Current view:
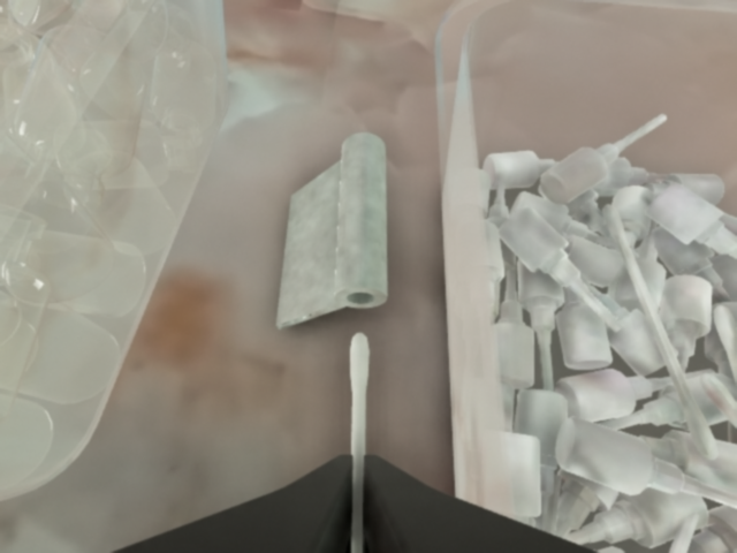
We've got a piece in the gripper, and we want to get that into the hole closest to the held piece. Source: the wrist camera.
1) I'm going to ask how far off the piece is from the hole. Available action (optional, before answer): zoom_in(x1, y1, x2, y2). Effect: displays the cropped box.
zoom_in(240, 190, 520, 470)
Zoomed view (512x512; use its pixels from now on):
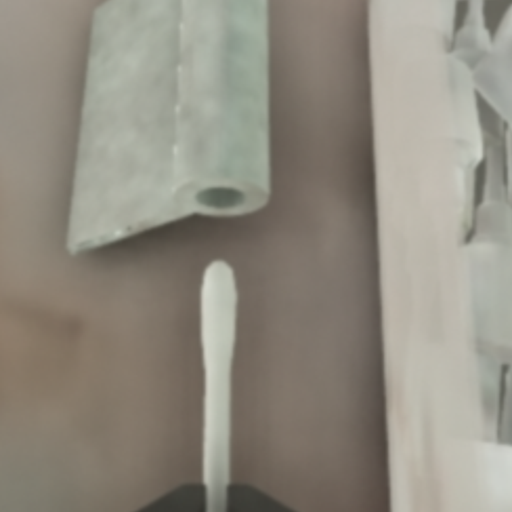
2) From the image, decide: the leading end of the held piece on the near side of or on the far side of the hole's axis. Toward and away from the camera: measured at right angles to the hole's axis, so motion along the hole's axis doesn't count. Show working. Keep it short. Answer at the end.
Leading end at [219, 261], hole at [221, 198]
Gap along the axis ≈ 9.9 mm
Pushed straight in, it lands at [220, 187]
Its miss has a component of 10.6 px to the near side
Scale that way ≈ 3.11 px/mm
Offset = 10.6 / 3.11 = 3.4 mm
Answer: Near side
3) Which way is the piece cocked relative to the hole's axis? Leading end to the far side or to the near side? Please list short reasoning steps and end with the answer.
If it were straight, the piece would be seen about 71° from end-on
It's seen about 79° from end-on
Its back end leans 79 - 71 = 8° to the far side, so its leading end points to the near side
Answer: Near side
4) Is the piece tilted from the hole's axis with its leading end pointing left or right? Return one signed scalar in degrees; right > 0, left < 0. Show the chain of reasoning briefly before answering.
Leading end at [219, 261]
20 mm back along its center line: [217, 436]
If it were straight, that would be at [215, 436]
The difference has a component of 1.5 px right
At about 8.94 px/mm, that's 1.5 / 8.94 = 0.2 mm
Its back end leans asin(0.2 / 20) = 1° that way, so its leading end points left
Answer: -1
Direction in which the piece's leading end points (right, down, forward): [0.00, -0.95, 0.32]
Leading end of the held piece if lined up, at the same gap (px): [219, 270]
